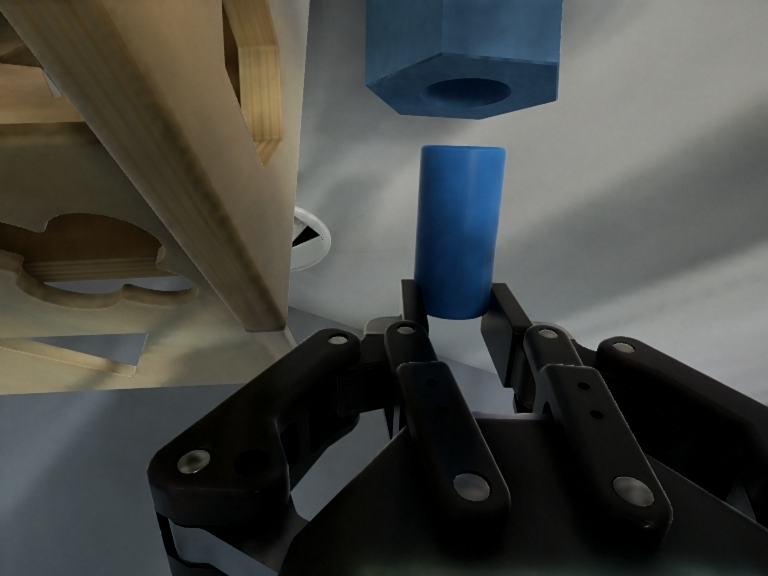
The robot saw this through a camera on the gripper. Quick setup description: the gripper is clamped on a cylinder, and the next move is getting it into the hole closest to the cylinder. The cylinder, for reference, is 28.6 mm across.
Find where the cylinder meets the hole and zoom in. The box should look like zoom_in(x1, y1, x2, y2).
zoom_in(290, 40, 690, 440)
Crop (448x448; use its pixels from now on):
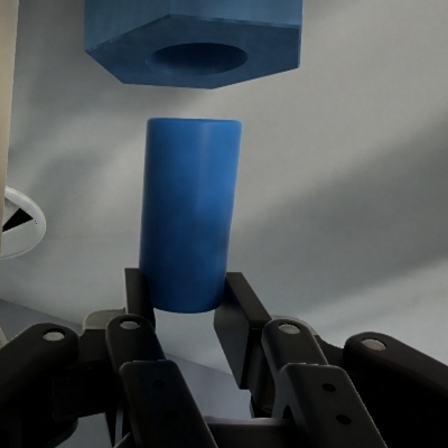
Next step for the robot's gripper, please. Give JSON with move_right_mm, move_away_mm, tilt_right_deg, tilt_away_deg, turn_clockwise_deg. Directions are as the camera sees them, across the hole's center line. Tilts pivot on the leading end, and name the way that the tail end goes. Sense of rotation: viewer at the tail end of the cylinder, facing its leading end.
{"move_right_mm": -0.1, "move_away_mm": -2.3, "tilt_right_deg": 3, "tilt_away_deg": -12, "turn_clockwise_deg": 0}
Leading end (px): [194, 118]
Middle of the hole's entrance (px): [195, 60]
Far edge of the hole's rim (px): [195, 75]
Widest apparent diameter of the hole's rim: 102 px
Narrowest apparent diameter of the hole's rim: 33 px
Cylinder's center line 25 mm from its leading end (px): [187, 201]
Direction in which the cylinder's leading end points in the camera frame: [0.03, -0.95, -0.31]
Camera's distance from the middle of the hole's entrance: 16.0 cm
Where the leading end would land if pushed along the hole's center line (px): [196, 63]
